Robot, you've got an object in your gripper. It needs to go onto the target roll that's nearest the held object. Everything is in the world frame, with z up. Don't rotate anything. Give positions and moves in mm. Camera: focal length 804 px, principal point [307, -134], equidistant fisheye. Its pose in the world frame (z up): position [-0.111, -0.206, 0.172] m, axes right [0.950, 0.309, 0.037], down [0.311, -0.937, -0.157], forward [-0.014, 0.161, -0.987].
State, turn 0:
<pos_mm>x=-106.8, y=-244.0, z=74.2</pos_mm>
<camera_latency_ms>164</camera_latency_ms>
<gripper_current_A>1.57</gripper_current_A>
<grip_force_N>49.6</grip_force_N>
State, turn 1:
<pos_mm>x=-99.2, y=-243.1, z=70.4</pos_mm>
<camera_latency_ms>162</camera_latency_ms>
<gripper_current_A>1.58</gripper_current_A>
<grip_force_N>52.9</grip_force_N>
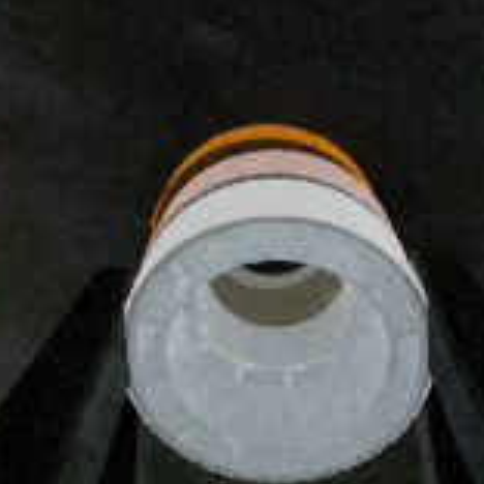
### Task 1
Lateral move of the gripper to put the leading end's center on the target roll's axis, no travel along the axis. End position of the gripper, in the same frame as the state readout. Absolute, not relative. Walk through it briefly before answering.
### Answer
Now at x=-99.2, y=-243.1, z=70.4
Move by x=2.0, y=-7.0, z=0.0
x: -99.2 + 2.0 = -97.2
y: -243.1 - 7.0 = -250.1
z: 70.4 + 0.0 = 70.4
Answer: x=-97.2, y=-250.1, z=70.4
